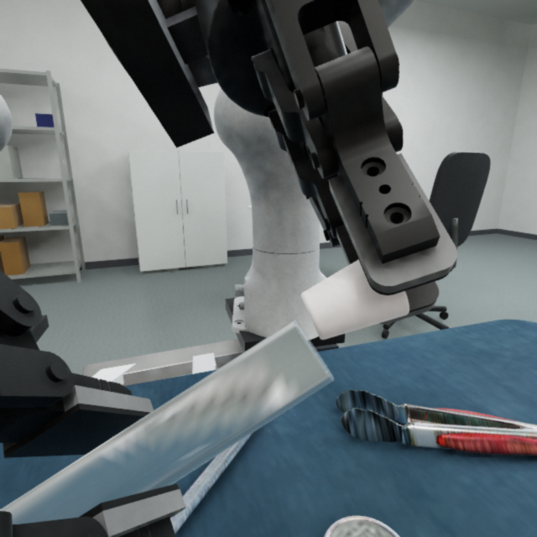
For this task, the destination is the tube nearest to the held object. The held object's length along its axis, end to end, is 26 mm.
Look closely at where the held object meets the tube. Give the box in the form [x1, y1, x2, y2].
[210, 220, 390, 400]
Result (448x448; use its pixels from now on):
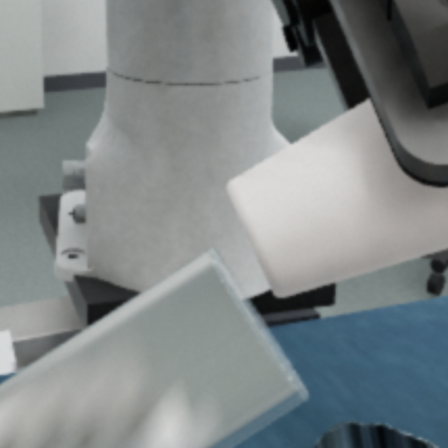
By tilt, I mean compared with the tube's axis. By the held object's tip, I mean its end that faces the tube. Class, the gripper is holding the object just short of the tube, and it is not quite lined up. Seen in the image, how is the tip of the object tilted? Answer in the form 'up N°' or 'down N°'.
up 9.0°
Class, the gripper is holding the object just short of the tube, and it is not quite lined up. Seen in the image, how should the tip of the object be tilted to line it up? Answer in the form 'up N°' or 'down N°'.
down 9.0°
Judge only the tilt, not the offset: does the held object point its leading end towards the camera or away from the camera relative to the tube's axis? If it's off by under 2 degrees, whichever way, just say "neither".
neither
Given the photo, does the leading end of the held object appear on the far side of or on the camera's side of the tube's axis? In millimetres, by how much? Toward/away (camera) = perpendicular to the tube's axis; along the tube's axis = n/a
Can't tell exactly from this view: somewhere between 14.0 mm to the camera's side and 10.0 mm to the far side. A closer look or another angle would help.
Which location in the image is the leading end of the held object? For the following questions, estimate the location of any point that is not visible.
[250, 241]
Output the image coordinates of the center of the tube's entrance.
[260, 319]
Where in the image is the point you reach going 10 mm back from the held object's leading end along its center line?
[326, 207]
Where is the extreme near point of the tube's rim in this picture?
[261, 323]
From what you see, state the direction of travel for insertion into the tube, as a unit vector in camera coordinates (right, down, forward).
[-0.84, 0.54, 0.01]
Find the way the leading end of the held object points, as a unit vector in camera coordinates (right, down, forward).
[-0.91, 0.41, 0.06]
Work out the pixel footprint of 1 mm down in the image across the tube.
8.5
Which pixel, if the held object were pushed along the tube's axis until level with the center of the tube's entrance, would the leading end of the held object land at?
[221, 259]
